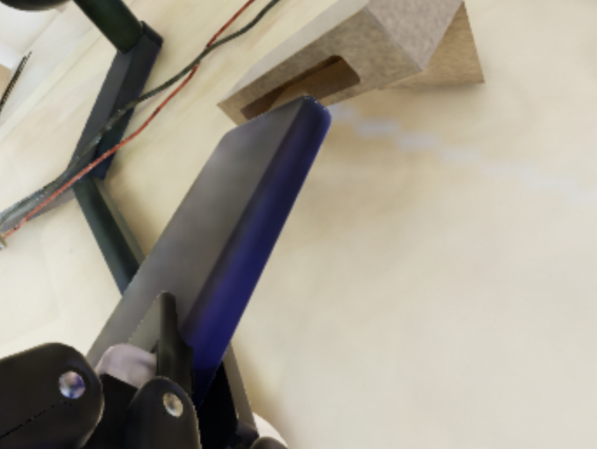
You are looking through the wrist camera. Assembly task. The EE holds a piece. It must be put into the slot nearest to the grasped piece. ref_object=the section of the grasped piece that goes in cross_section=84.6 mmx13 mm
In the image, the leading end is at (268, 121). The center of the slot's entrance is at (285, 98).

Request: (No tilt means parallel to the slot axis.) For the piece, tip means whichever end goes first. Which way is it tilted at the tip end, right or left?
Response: left

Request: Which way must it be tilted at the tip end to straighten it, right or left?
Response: right

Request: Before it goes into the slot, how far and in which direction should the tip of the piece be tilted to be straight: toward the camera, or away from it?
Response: 3° away from the camera

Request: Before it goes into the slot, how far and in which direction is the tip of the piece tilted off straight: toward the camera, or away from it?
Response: 3° toward the camera
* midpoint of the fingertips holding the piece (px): (178, 336)
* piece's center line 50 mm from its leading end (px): (212, 222)
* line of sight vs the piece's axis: 65°
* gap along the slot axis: 16.2 mm
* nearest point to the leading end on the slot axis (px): (267, 121)
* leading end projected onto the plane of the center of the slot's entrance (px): (287, 97)
